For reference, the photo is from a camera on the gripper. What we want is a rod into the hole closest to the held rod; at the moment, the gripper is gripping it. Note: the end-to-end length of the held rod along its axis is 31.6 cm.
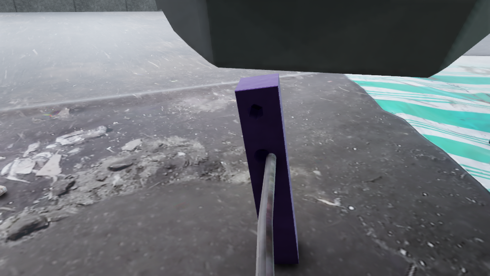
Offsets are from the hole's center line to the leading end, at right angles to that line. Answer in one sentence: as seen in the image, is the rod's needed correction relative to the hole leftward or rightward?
Its needed correction is leftward.

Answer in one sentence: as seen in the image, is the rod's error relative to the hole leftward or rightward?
Its error is rightward.

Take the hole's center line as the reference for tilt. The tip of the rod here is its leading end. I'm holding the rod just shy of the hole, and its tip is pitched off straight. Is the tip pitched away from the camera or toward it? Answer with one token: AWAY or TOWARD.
AWAY

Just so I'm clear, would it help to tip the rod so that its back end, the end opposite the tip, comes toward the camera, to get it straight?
No

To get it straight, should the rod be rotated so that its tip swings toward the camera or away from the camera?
Toward the camera
